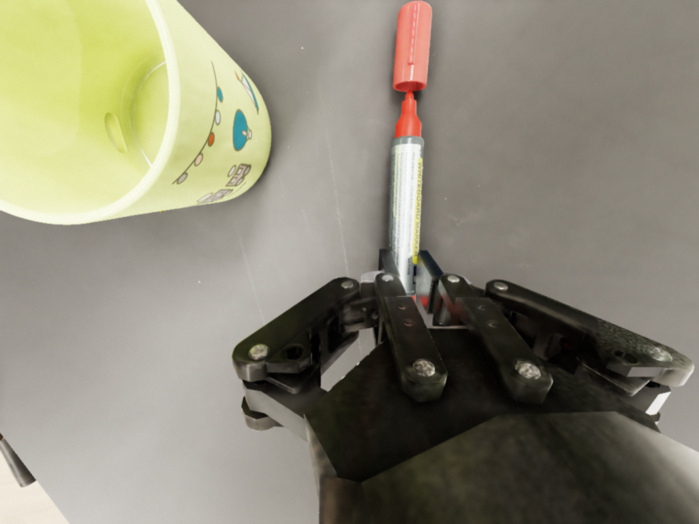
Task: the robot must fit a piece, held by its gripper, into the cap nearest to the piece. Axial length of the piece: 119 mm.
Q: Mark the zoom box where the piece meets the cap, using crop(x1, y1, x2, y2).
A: crop(370, 60, 470, 160)
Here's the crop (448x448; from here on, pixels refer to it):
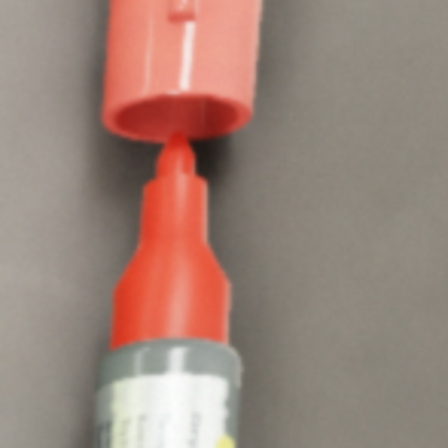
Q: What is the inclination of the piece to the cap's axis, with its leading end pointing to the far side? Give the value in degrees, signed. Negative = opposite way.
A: 8
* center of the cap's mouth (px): x=176, y=119
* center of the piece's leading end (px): x=177, y=132
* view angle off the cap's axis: 73°
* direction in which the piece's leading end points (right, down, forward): [0.01, -0.99, -0.14]
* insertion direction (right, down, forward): [0.03, -0.96, -0.27]
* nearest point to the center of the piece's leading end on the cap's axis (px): x=174, y=133
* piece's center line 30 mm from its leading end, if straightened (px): x=157, y=395
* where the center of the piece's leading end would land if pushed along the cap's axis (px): x=178, y=118
